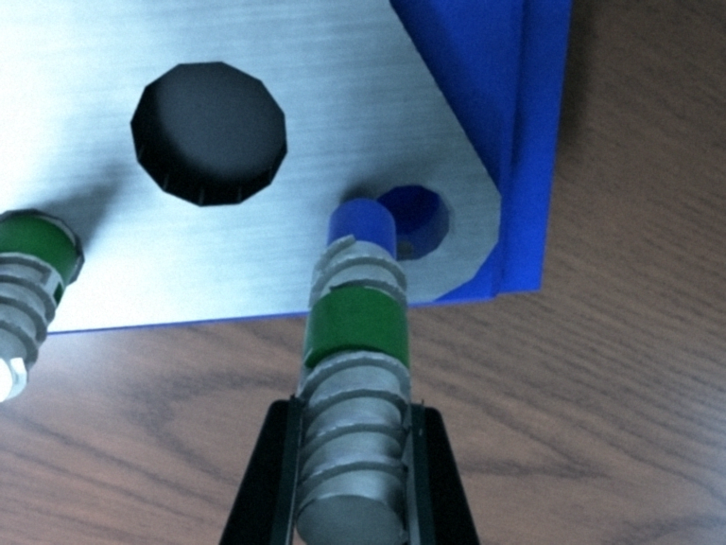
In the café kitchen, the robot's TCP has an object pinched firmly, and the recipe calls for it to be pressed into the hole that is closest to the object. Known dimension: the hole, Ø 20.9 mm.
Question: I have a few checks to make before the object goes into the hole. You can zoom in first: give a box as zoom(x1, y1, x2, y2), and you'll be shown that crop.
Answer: zoom(210, 130, 500, 420)
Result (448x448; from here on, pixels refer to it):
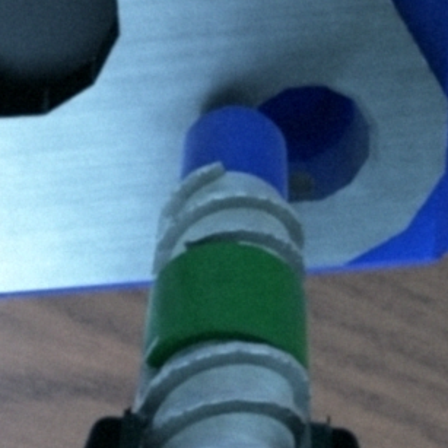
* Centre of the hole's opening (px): (306, 149)
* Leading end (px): (234, 141)
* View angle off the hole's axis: 29 degrees
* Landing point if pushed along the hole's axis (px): (231, 129)
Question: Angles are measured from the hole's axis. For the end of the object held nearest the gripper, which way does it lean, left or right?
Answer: left
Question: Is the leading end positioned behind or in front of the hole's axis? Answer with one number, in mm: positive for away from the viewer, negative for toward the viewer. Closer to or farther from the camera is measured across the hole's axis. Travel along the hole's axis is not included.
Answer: -7.0
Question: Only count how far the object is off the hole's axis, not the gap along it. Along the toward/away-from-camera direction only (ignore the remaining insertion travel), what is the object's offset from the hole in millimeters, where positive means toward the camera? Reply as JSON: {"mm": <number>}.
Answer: {"mm": 7.0}
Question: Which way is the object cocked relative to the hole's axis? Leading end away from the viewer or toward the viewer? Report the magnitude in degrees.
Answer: Toward, 3 degrees
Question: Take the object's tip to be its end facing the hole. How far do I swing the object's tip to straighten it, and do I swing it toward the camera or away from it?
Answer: 3°, away from the camera
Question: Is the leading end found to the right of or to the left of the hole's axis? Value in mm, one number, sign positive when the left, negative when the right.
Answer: 10.5
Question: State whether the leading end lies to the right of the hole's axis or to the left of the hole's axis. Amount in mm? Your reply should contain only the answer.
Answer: Left, 10.5 mm
